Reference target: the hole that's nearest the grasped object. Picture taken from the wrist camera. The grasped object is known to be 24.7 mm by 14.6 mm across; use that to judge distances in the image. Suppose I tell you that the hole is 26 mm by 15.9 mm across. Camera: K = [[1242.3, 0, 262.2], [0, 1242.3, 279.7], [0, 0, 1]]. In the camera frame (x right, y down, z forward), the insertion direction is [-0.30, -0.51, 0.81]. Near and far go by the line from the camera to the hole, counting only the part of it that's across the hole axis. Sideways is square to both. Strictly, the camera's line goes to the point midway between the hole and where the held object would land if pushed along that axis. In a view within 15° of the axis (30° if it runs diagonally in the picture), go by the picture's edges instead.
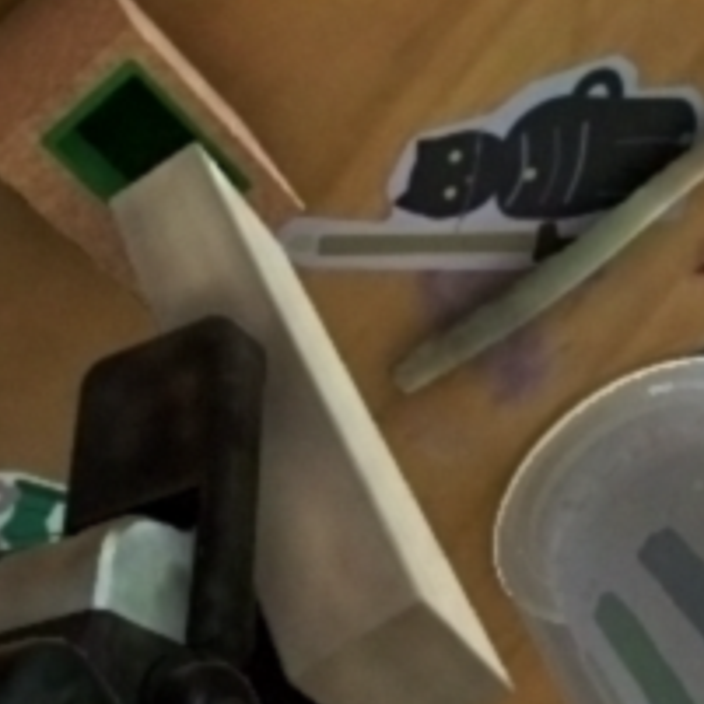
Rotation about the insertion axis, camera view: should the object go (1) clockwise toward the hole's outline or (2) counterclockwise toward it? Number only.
2
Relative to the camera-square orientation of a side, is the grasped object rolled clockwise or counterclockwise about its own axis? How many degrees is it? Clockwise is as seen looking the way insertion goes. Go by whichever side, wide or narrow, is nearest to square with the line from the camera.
Counterclockwise, 12 deg
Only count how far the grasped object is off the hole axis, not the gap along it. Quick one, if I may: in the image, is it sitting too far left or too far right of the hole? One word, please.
right
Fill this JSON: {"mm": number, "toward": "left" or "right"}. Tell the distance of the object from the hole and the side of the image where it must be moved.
{"mm": 1.9, "toward": "left"}
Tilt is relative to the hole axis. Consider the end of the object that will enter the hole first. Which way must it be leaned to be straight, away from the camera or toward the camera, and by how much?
Away from the camera, 7°
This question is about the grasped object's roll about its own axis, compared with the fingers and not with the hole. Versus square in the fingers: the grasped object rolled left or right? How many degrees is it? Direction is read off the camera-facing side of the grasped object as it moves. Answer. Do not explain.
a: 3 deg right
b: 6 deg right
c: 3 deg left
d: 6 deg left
b
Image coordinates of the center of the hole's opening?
[150, 164]
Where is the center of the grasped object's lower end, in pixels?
[197, 224]
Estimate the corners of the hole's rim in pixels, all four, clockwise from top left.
[53, 144], [134, 72], [239, 182], [164, 248]
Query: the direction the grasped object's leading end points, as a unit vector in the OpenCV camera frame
[-0.30, -0.62, 0.73]
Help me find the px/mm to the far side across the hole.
5.8
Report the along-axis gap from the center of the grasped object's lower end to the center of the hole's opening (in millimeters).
21.0 mm
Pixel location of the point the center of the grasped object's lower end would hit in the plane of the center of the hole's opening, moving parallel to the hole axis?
[161, 159]
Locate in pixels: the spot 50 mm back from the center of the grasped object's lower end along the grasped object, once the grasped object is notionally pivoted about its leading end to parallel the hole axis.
[320, 444]
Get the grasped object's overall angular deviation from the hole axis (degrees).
8 deg
